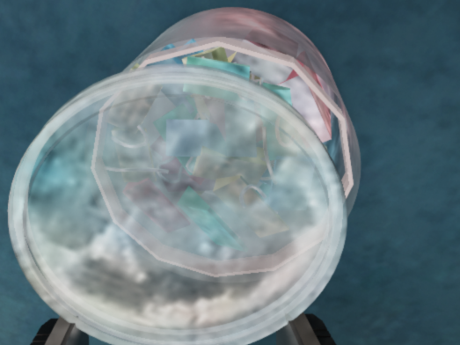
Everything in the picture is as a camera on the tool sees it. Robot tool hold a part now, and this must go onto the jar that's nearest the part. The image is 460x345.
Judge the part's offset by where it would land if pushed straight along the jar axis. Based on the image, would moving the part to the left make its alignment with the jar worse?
Yes
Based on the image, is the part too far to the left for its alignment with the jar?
Yes
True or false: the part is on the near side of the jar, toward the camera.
False
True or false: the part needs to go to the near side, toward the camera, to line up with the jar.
True
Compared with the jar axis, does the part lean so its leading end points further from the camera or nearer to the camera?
Further
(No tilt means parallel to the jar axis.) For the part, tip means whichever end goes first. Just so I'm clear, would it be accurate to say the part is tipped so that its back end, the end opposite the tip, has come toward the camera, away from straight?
Yes
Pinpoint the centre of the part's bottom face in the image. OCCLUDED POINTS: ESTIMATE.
[178, 219]
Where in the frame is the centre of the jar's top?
[216, 175]
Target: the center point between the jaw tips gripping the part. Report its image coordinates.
[182, 323]
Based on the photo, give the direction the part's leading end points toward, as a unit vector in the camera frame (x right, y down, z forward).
[0.01, -0.48, 0.88]
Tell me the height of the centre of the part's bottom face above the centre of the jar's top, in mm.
21.0
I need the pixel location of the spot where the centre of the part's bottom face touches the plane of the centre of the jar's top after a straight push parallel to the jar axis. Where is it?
[188, 187]
